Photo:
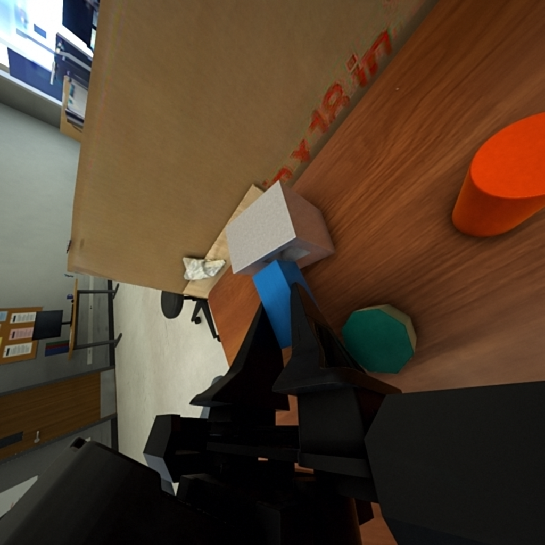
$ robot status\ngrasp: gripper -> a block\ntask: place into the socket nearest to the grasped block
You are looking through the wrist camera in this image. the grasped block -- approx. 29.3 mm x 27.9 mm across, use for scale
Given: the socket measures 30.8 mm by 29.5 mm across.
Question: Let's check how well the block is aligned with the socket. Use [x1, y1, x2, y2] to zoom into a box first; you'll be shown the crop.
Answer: [190, 190, 340, 340]
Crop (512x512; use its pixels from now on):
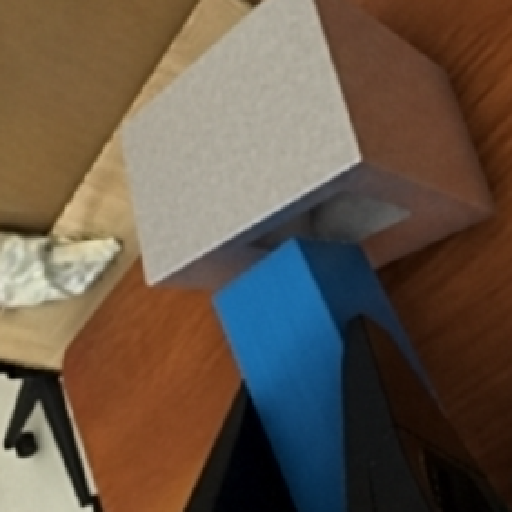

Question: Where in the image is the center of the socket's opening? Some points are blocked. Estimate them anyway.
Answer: (332, 228)

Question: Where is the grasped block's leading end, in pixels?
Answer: (287, 268)

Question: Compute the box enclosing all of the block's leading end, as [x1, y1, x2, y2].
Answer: [210, 234, 360, 296]

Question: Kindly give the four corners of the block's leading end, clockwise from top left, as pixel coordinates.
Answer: (210, 296), (292, 234), (360, 242), (283, 295)

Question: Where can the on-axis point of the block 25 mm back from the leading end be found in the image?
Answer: (329, 361)

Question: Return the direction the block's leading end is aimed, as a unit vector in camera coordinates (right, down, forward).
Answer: [-0.39, -0.87, 0.30]

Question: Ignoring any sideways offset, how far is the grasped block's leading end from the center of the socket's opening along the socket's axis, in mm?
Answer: 5 mm

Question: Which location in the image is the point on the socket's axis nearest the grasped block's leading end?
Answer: (337, 248)

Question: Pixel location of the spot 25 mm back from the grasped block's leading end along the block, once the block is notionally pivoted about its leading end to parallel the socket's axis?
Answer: (312, 367)

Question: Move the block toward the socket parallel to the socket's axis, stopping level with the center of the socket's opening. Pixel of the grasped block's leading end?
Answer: (282, 250)

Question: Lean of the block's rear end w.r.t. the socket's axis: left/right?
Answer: right

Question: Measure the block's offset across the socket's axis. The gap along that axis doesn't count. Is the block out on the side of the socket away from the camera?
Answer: Yes

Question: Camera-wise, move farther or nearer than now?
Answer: Nearer

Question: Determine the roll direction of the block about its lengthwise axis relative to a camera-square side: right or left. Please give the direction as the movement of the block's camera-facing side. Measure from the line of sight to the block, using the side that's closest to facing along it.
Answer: left
